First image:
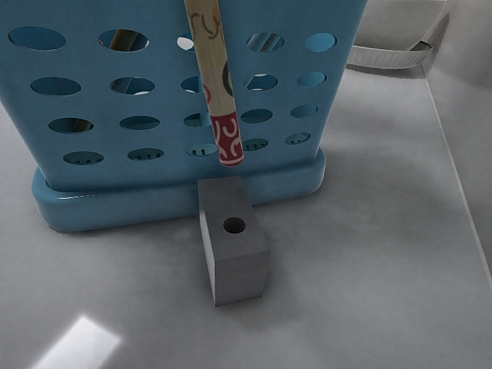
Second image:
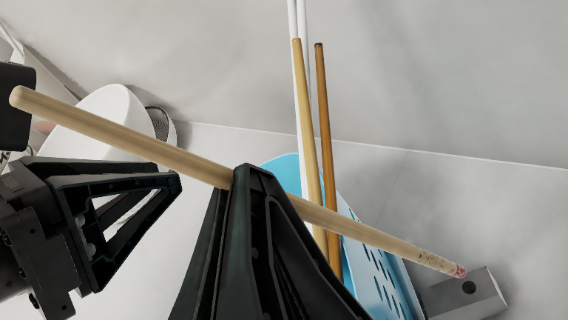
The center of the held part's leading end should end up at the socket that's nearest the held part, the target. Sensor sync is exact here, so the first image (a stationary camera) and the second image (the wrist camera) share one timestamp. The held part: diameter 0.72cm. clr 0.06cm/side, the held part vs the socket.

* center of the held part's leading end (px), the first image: [232, 162]
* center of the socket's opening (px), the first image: [234, 225]
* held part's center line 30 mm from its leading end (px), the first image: [211, 52]
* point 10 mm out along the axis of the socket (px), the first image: [235, 205]
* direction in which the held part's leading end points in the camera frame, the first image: [0.15, 0.84, 0.53]
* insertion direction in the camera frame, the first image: [-0.06, 0.79, 0.61]
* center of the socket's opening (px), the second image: [469, 287]
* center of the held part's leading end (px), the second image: [460, 272]
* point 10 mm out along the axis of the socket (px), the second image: [464, 281]
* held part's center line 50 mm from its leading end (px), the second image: [425, 258]
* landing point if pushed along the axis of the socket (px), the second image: [473, 289]
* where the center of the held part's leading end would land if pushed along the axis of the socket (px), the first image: [229, 230]
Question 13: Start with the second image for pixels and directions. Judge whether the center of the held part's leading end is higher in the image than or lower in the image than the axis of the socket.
lower
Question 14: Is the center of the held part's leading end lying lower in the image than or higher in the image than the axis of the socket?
lower
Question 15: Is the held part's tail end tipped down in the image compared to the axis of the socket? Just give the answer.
yes
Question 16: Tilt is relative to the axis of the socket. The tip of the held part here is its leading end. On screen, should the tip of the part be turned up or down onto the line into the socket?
down
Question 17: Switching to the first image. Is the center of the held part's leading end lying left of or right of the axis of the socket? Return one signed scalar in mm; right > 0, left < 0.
-1.6
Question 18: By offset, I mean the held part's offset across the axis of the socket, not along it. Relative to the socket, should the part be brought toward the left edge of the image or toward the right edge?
It should be brought toward the right edge.
